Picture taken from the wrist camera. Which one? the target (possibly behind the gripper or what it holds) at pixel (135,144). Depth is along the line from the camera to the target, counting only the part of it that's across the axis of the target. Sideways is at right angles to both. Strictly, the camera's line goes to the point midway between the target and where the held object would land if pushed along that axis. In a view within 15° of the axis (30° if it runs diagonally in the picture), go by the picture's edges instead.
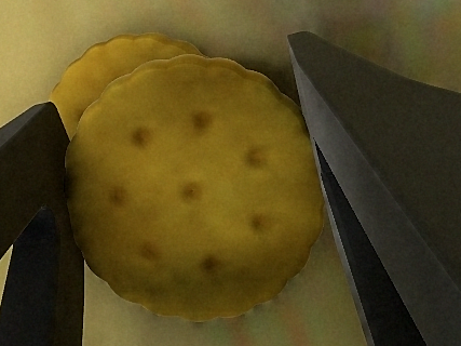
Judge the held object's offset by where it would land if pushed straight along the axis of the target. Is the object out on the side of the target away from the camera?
No
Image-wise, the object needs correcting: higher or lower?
Higher
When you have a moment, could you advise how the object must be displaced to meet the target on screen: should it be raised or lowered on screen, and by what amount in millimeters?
Raised, 8.5 mm
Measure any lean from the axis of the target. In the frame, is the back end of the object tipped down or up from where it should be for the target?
down
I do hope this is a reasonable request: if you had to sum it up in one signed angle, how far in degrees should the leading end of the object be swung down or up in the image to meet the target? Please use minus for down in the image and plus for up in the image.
-11°
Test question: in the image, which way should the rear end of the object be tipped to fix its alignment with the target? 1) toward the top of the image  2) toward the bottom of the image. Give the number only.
1
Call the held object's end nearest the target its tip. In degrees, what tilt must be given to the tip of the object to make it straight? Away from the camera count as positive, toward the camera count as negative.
-10°
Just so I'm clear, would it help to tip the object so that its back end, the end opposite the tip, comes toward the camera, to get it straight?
No
